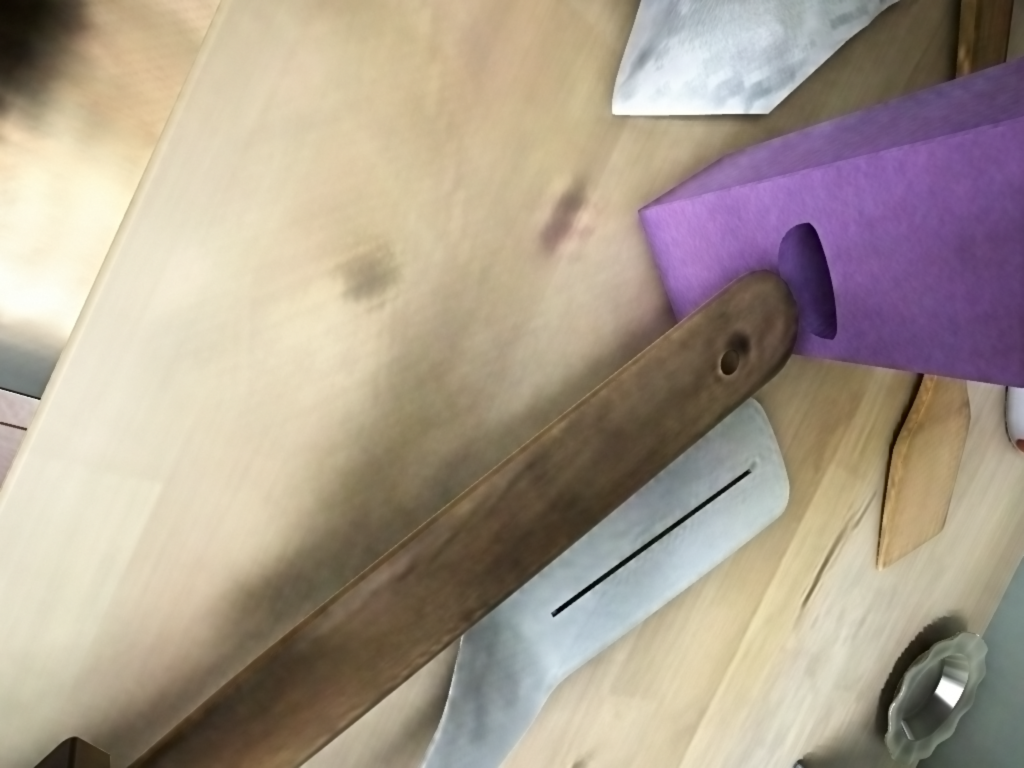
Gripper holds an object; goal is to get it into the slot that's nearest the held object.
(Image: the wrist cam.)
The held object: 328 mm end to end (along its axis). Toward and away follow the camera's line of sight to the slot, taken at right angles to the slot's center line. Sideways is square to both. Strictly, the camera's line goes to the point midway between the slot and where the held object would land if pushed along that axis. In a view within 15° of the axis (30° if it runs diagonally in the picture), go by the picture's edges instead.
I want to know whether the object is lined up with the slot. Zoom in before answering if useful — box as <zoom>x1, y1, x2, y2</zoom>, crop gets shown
<zoom>440, 120, 910, 590</zoom>
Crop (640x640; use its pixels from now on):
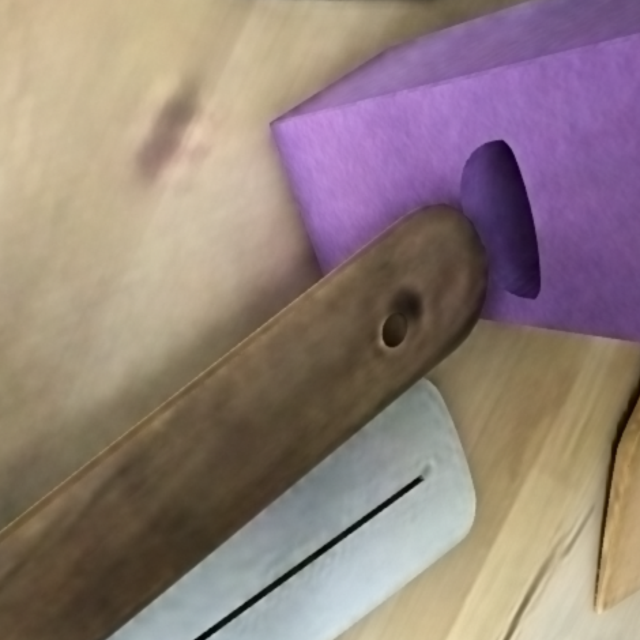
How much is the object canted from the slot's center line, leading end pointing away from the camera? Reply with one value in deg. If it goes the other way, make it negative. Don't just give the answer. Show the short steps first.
If it were straight, the object would be seen about 47° from end-on
It's seen about 46° from end-on
Its back end leans 47 - 46 = 1° nearer to the camera, so its leading end points further from the camera
Answer: +1
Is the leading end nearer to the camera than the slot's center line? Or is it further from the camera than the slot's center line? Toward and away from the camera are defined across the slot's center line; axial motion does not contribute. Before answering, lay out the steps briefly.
Leading end at (460, 253), slot at (498, 224)
Gap along the axis ≈ 0.9 mm
Pushed straight in, it lands at (463, 250)
Its miss has a component of 43.6 px further from the camera
Scale that way ≈ 4.69 px/mm
Offset = 43.6 / 4.69 = 9.3 mm
Answer: Further
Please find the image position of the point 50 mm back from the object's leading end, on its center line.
(262, 411)
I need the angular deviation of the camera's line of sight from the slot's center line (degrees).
44°
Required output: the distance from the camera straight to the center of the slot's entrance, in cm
12.2 cm
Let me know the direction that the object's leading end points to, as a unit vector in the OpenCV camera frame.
[0.79, -0.56, 0.24]
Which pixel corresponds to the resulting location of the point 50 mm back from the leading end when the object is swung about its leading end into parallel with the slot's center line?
(257, 409)
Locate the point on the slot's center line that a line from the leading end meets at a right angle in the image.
(494, 226)
